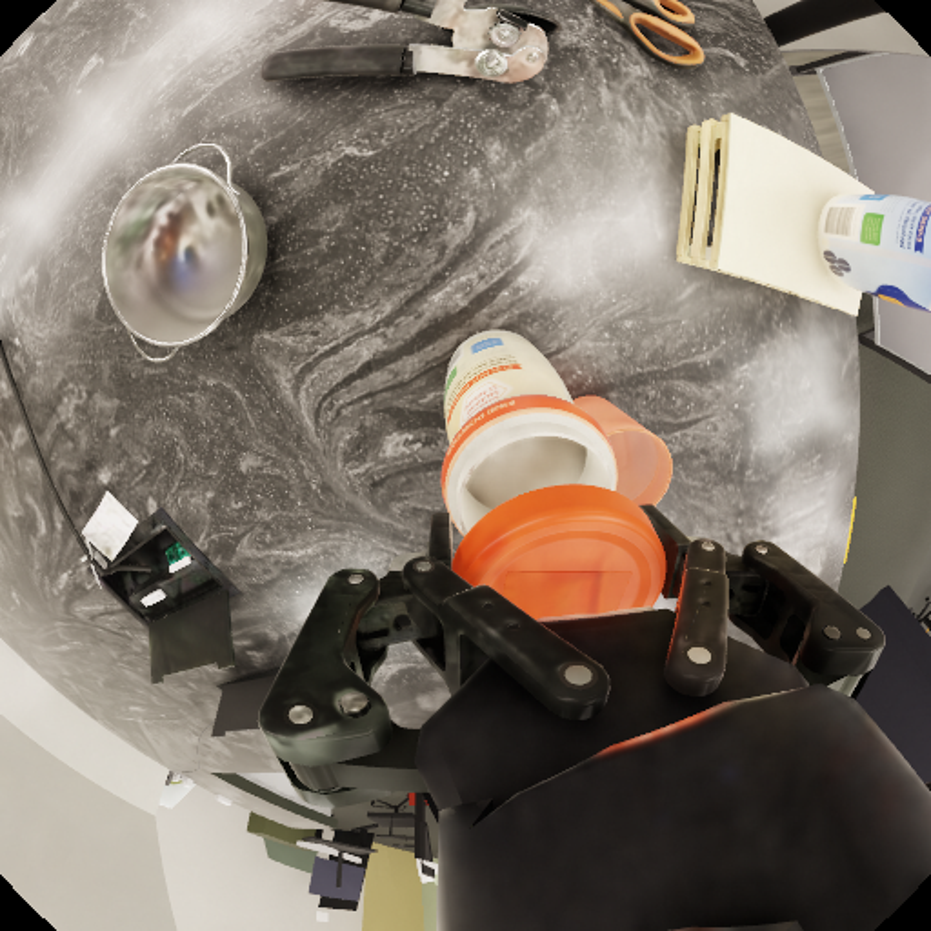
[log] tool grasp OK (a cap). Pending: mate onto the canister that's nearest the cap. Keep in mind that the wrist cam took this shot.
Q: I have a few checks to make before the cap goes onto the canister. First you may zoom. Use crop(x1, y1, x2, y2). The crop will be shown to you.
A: crop(310, 290, 700, 680)
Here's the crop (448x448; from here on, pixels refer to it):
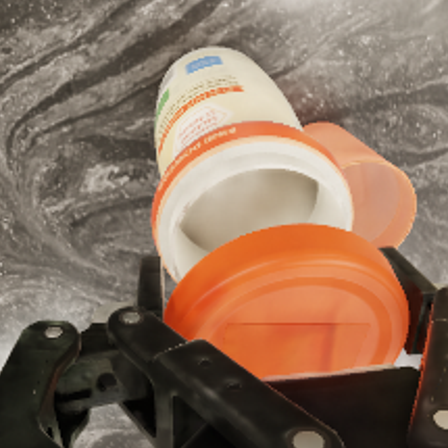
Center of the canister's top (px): (262, 247)
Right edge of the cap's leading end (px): (397, 288)
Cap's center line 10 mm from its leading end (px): (289, 349)
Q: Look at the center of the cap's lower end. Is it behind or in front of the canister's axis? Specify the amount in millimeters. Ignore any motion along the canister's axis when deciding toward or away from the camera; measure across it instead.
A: Behind, 8 mm
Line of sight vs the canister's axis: 37°
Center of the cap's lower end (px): (283, 326)
